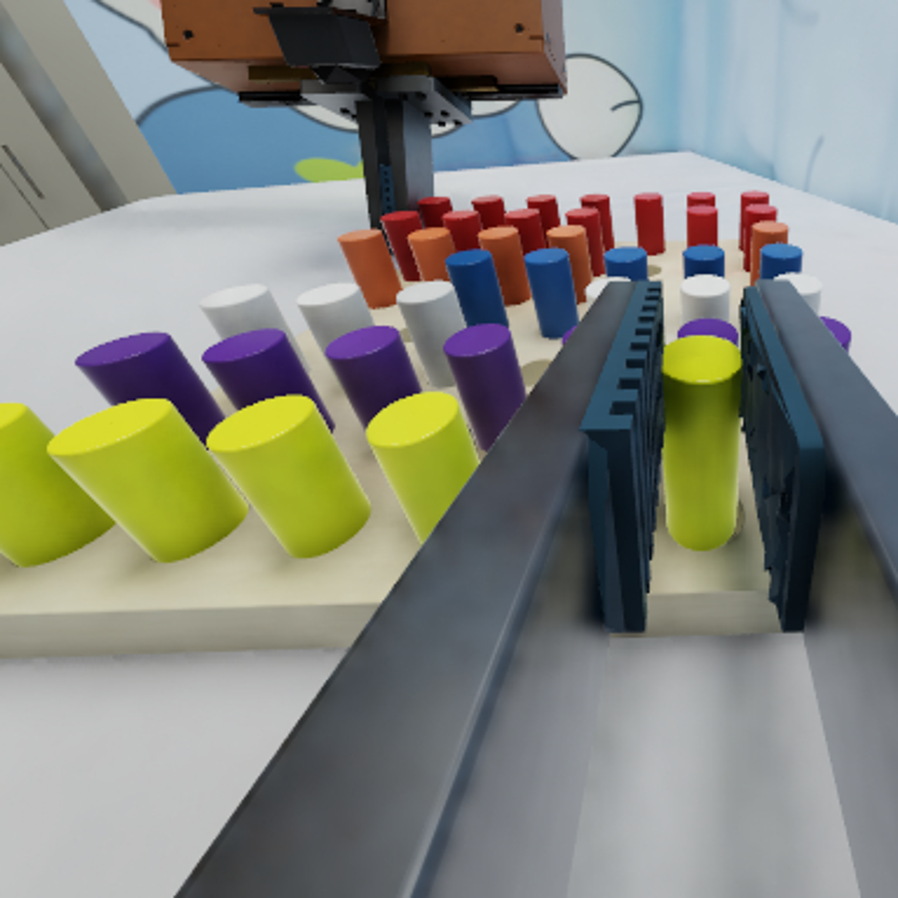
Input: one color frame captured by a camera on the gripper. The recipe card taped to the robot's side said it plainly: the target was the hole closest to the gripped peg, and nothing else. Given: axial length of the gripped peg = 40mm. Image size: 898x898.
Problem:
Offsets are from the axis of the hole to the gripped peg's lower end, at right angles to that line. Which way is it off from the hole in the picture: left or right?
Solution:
Left
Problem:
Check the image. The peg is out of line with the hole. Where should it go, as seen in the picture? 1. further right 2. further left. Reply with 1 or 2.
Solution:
1
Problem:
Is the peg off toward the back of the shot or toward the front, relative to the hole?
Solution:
Toward the front
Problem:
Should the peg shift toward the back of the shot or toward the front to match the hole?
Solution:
Toward the back
